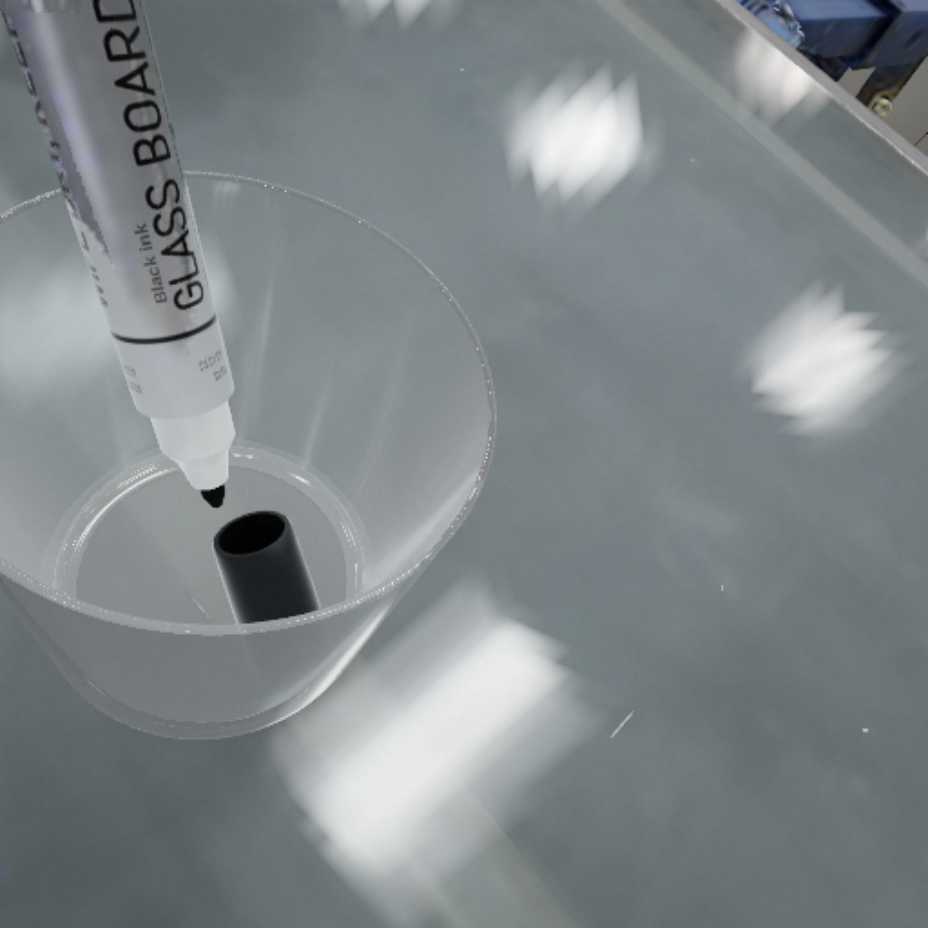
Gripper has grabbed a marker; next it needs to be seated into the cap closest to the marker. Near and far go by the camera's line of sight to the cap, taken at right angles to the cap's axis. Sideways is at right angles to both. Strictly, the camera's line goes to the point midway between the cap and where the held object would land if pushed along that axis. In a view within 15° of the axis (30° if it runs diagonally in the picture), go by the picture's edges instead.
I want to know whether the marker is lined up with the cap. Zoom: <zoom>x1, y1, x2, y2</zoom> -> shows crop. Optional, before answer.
<zoom>100, 340, 420, 660</zoom>
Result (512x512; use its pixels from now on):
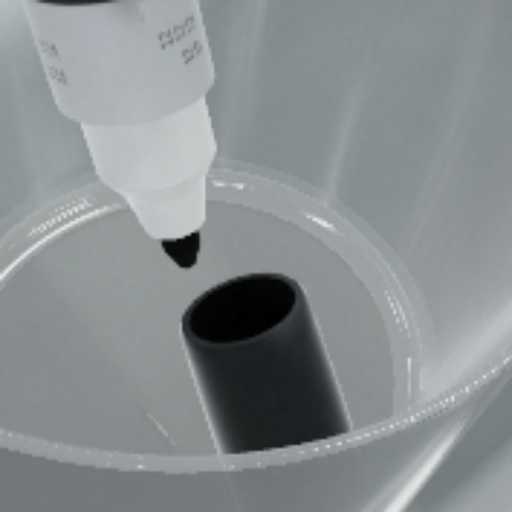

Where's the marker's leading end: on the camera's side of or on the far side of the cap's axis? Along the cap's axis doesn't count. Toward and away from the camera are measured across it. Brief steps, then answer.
Leading end at (188, 265), cap at (242, 308)
Gap along the axis ≈ 11.4 mm
Pushed straight in, it lands at (215, 341)
Its miss has a component of 22.2 px towards the camera
Scale that way ≈ 4.49 px/mm
Offset = 22.2 / 4.49 = 4.9 mm
So: Camera's side

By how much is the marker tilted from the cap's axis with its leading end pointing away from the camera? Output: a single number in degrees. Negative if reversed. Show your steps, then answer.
Leading end at (188, 265)
30 mm back along its center line: (122, 35)
If it were straight, that would be at (102, 27)
The difference has a component of 10.8 px towards the camera
At about 3.28 px/mm, that's 10.8 / 3.28 = 3.3 mm
Its rear end leans asin(3.3 / 30) = 6° that way, so its leading end points away from the camera
So: 6

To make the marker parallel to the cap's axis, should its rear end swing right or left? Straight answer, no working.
Left

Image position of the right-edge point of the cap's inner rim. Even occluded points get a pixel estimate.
(294, 290)

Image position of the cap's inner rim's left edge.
(189, 327)

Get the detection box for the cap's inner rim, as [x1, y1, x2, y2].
[189, 277, 295, 342]

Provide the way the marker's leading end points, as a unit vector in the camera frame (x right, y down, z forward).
[0.01, 0.81, 0.59]

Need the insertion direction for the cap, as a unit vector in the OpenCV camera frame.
[0.10, 0.84, 0.53]
